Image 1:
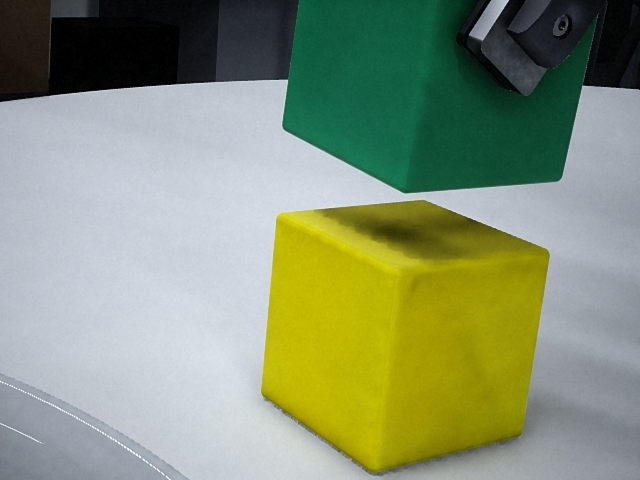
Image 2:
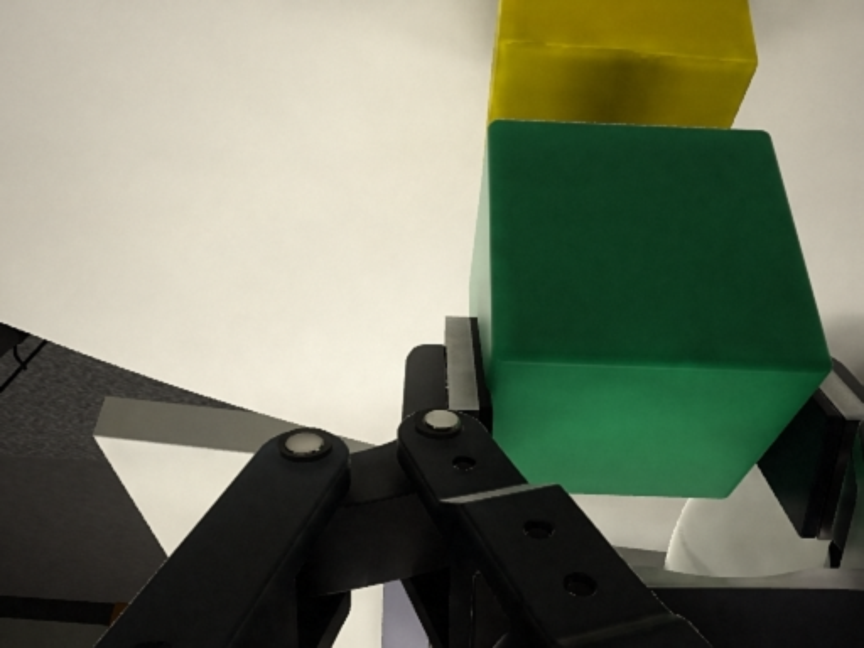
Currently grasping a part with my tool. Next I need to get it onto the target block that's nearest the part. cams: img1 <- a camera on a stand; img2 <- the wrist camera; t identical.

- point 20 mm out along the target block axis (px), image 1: x=421, y=150
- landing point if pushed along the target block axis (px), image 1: x=410, y=229
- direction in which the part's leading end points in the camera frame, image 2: [0.02, -0.83, 0.55]
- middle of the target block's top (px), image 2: x=603, y=146
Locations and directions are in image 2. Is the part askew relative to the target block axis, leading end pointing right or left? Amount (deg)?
4° left
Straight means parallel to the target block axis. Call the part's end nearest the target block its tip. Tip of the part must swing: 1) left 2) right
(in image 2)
2
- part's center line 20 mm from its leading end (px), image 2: x=612, y=295
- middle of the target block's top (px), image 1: x=411, y=229
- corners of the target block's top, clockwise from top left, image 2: x=498, y=39, x=762, y=62, x=688, y=232, x=478, y=212
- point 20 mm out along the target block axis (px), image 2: x=605, y=219
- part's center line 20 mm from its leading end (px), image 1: x=433, y=76
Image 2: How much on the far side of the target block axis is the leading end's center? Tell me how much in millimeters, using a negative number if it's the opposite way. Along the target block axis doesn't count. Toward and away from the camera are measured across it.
0.1
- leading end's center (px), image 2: x=602, y=213
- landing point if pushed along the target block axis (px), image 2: x=601, y=146
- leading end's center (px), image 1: x=419, y=156
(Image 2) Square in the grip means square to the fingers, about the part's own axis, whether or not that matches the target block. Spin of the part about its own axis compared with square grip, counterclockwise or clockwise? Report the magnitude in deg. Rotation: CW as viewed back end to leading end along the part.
1° clockwise
